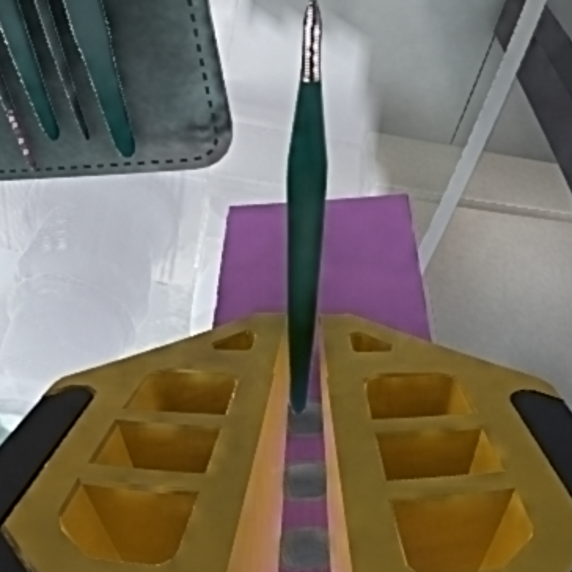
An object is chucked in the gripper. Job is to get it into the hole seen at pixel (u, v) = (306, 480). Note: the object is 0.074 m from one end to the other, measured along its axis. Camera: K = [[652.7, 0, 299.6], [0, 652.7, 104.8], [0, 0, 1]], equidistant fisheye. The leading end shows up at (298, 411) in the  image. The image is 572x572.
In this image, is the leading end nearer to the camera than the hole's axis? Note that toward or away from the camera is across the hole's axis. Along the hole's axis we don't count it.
No
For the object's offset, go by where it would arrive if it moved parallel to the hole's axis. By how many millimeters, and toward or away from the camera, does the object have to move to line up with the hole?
6 mm toward the camera.
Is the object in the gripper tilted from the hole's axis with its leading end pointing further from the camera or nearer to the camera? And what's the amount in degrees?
Nearer, 2.4°
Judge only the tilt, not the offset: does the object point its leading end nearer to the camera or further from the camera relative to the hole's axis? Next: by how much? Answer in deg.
Nearer, 2.4°
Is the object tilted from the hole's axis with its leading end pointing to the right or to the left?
Left
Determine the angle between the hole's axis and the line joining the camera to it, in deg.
23.5°
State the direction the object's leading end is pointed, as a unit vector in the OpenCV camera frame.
[-0.03, 0.86, 0.50]
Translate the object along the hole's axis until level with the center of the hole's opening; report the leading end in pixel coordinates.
(306, 450)
